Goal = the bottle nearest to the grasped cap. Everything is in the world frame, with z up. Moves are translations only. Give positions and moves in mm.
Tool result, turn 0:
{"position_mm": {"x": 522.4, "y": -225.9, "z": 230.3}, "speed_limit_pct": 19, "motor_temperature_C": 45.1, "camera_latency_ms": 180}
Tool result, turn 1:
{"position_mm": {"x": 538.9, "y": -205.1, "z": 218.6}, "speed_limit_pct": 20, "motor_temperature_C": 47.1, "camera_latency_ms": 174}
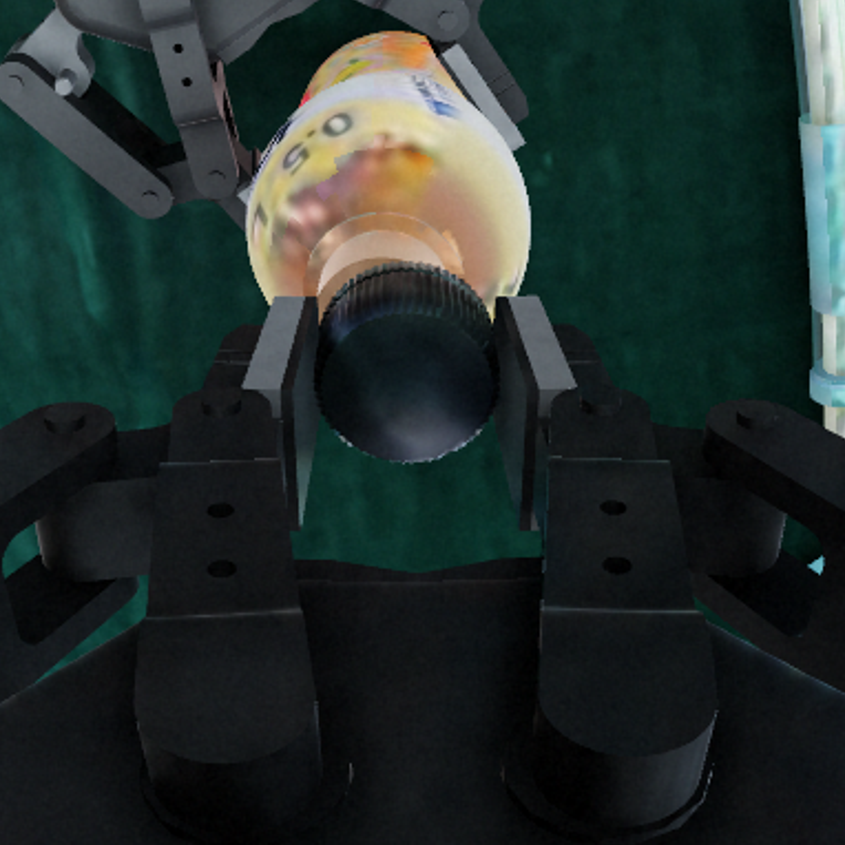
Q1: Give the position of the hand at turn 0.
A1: {"x": 522.4, "y": -225.9, "z": 230.3}
